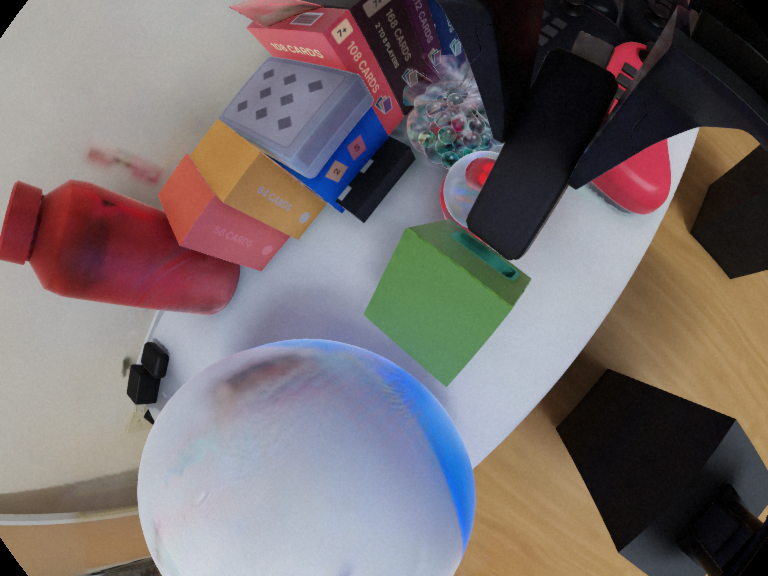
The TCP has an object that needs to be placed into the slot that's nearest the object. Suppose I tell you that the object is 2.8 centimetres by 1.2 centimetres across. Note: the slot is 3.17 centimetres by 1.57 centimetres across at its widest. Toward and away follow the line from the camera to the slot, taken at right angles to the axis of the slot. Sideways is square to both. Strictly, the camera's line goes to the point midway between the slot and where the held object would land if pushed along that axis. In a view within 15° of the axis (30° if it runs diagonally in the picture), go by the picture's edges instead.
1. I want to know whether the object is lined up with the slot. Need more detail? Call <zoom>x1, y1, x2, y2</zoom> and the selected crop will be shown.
<zoom>280, 0, 680, 400</zoom>
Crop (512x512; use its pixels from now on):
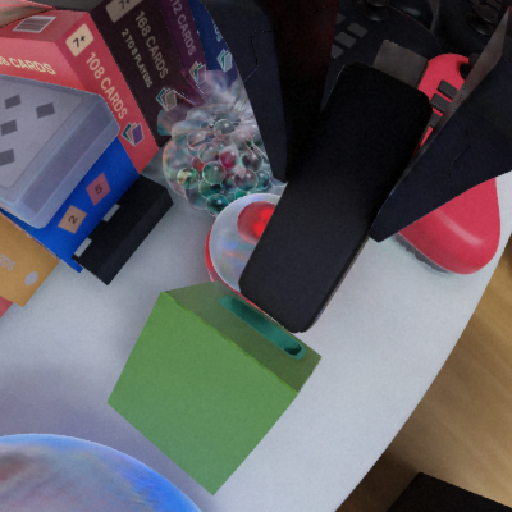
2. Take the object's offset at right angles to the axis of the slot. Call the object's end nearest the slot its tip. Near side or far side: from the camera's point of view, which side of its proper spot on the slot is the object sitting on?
Near side
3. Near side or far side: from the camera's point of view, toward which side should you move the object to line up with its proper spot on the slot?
Far side
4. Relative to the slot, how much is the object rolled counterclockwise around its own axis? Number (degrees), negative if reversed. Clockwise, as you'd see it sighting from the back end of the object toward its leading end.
-5
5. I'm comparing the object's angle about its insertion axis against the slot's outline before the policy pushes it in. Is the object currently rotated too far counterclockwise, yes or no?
No.
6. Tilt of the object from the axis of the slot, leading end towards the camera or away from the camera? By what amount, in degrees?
Away, 7°
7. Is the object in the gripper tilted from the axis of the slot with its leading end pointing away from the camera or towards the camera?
Away
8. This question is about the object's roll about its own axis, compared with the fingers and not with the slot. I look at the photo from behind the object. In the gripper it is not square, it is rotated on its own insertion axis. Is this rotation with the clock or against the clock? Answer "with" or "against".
with
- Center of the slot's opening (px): (263, 325)
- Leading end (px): (270, 311)
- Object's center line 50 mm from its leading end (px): (347, 175)
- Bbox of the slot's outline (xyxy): [219, 297, 303, 357]
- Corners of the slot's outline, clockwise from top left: (219, 302), (235, 297), (303, 347), (293, 357)
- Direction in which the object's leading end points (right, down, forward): [-0.31, 0.71, 0.63]
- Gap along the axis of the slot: 9 mm
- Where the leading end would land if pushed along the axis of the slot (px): (257, 332)
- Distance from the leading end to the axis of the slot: 9 mm
